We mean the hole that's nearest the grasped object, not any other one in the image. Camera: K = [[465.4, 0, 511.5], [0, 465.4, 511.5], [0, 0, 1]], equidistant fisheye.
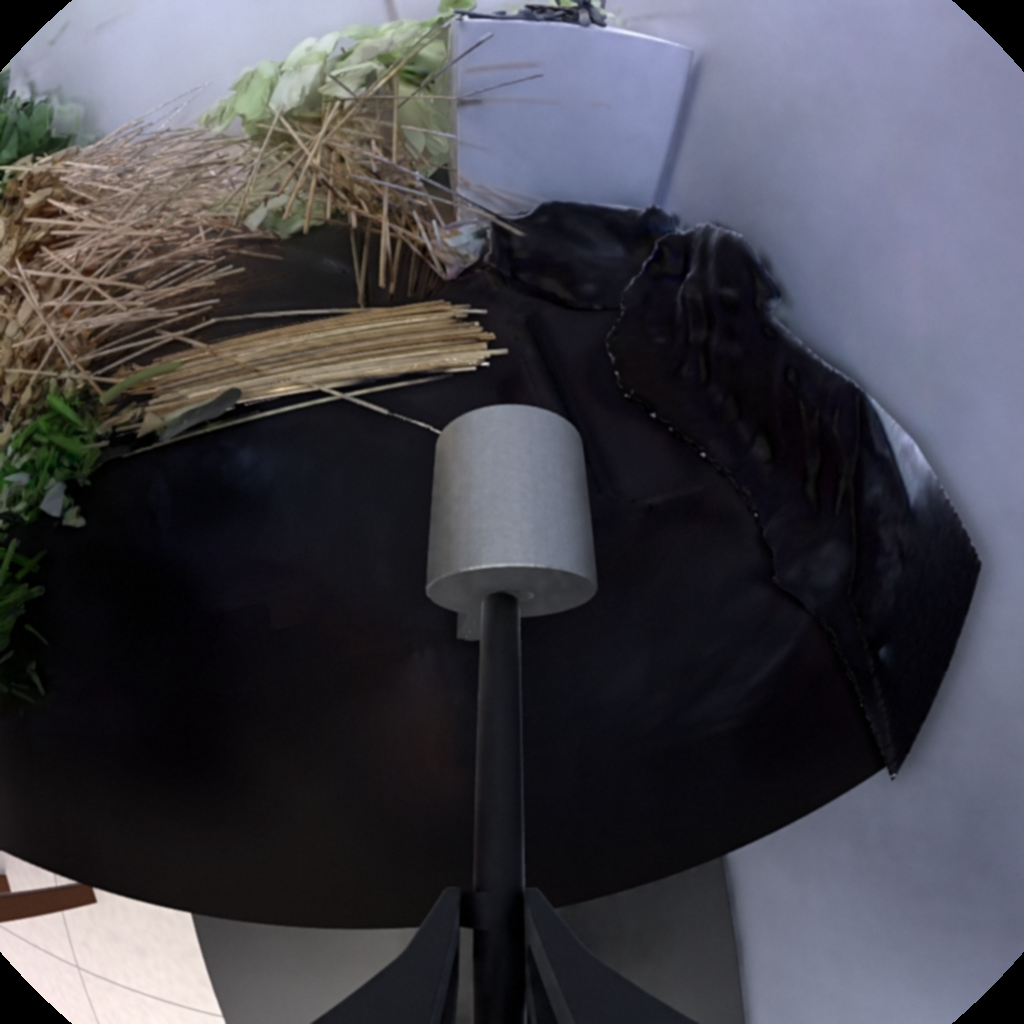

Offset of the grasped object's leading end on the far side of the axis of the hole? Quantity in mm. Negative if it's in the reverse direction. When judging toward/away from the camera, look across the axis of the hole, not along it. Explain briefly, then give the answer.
Leading end at [500, 603], hole at [512, 596]
Gap along the axis ≈ 2.4 mm
Pushed straight in, it lands at [500, 596]
Its miss has a component of 0.1 px away from the camera
Scale that way ≈ 0.89 px/mm
Offset = 0.1 / 0.89 = 0.1 mm
Final answer: 0.1
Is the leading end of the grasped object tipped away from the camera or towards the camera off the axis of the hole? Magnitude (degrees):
Away, 19°
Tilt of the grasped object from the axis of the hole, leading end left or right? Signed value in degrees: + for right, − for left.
1
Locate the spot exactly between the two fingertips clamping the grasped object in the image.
[491, 903]
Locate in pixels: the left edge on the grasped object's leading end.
[482, 603]
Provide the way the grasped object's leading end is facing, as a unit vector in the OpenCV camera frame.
[0.00, -0.68, 0.73]
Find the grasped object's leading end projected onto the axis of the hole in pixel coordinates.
[512, 603]
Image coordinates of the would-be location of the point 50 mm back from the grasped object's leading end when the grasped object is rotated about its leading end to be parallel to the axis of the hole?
[502, 756]
